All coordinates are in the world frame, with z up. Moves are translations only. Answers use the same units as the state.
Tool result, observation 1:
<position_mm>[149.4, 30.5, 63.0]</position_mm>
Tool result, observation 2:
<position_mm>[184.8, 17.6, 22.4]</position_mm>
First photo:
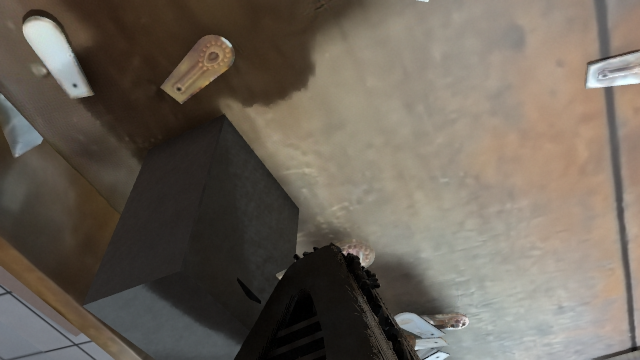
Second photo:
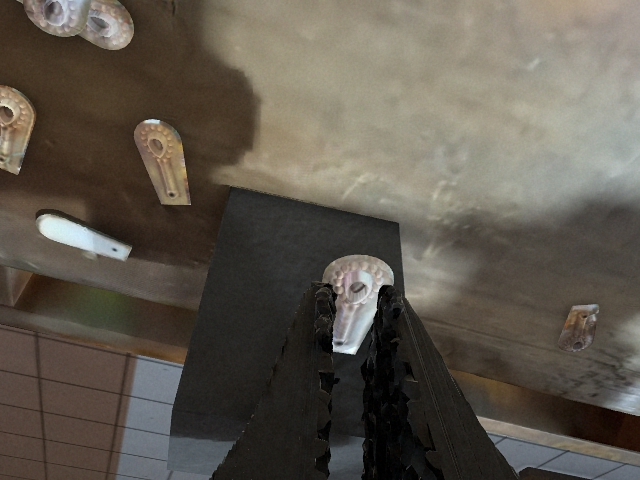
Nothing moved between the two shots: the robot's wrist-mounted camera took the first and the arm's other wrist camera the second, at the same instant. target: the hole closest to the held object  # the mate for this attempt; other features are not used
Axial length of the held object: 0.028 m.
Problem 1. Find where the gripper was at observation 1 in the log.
[149.4, 30.5, 63.0]
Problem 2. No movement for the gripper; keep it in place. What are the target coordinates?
[184.8, 17.6, 22.4]
